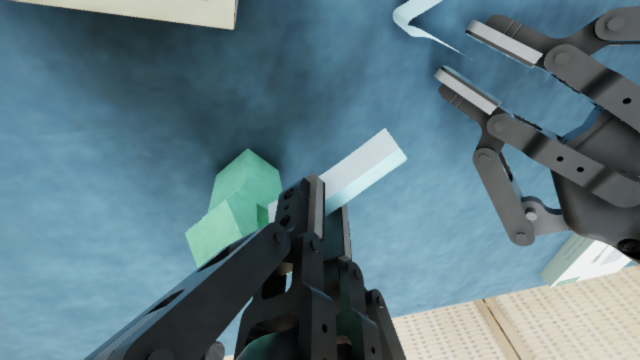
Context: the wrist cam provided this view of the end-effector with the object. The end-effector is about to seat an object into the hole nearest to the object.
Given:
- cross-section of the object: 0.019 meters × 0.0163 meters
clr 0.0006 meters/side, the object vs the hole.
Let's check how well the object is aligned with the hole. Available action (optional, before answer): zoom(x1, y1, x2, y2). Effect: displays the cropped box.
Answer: zoom(240, 130, 410, 300)
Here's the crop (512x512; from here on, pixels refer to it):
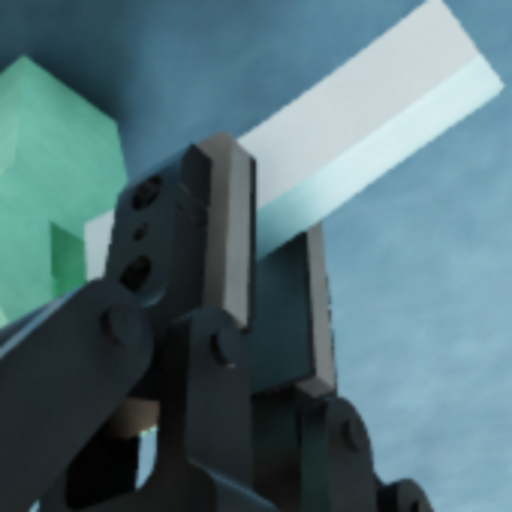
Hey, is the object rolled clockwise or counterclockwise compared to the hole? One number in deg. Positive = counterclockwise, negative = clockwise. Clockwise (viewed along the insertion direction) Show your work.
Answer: Across its leading end, its midline runs from (86, 260) to (147, 300)
Matched to the hole, that would run from (86, 262) to (147, 298)
So it's rolled about 4° clockwise
So: -4
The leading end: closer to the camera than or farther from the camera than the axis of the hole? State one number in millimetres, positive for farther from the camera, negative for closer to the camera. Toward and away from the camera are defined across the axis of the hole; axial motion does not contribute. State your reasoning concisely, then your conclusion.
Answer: Leading end at (117, 281), hole at (86, 281)
Gap along the axis ≈ 4.2 mm
Pushed straight in, it lands at (101, 292)
Its miss has a component of 5.6 px farther from the camera
Scale that way ≈ 2.89 px/mm
Offset = 5.6 / 2.89 = 1.9 mm
So: 1.9
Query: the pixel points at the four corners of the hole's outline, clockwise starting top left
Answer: (49, 220), (115, 259), (124, 343), (52, 307)
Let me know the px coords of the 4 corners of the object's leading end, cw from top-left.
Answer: (84, 224), (143, 264), (151, 339), (87, 300)
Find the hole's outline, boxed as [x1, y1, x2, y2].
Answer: [49, 220, 124, 343]
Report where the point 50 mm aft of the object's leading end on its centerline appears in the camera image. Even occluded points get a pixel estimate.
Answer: (334, 126)
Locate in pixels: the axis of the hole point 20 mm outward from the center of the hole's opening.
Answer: (166, 223)
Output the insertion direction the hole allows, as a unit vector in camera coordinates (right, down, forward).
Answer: [-0.77, 0.56, 0.32]
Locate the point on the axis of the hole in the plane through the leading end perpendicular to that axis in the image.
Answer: (103, 269)
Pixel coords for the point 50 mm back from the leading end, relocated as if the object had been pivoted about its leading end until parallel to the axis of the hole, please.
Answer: (333, 128)
